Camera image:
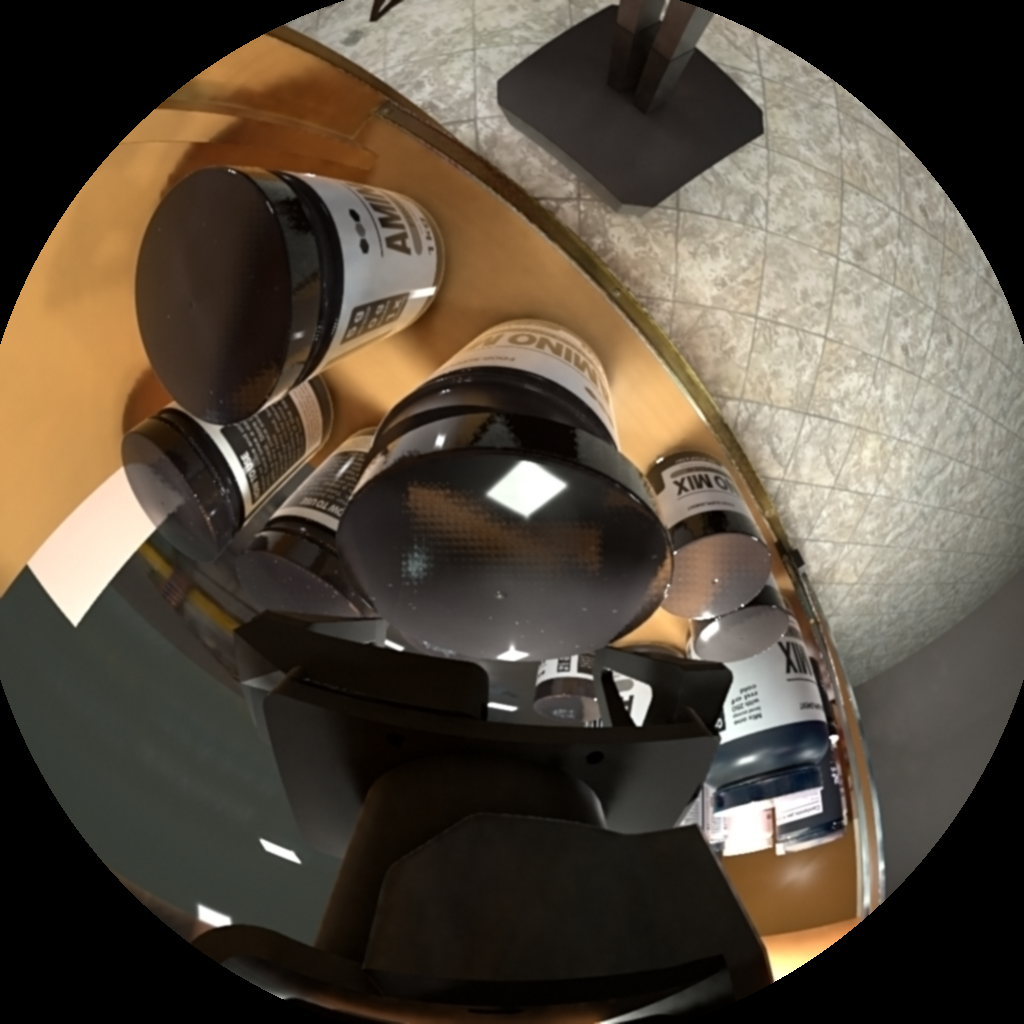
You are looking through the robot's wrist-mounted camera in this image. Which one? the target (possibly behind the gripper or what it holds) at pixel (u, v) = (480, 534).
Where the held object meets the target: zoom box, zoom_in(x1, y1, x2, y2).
zoom_in(170, 90, 800, 720)
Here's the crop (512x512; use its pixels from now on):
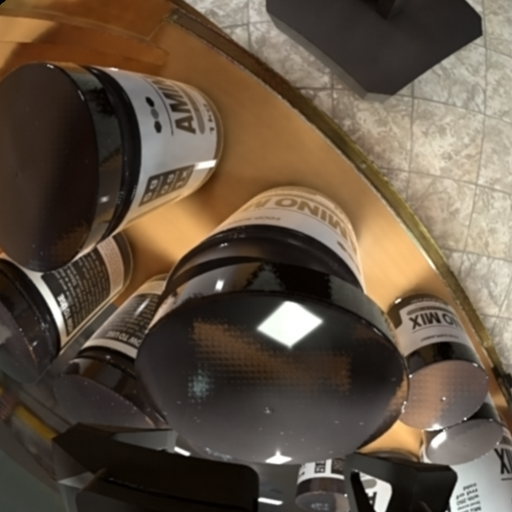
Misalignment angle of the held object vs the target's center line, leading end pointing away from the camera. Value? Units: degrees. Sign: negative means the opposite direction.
-4
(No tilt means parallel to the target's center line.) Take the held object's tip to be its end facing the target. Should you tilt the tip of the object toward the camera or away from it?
away
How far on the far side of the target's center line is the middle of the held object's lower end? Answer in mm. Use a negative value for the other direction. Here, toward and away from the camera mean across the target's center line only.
-3.7
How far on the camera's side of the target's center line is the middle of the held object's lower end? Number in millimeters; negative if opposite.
3.7
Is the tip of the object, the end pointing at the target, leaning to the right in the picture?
No
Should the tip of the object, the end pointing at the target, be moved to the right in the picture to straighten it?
Yes
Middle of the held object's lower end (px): (272, 376)
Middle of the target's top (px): (252, 361)
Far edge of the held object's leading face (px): (251, 434)
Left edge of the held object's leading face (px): (149, 349)
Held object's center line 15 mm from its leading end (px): (269, 402)
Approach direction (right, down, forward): [0.17, -0.61, 0.77]
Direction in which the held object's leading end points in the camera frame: [0.07, -0.69, 0.72]
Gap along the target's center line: 10.2 mm
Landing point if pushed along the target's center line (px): (276, 362)
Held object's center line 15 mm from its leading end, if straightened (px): (266, 400)
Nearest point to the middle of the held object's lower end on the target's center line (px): (247, 374)
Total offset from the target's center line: 12.4 mm
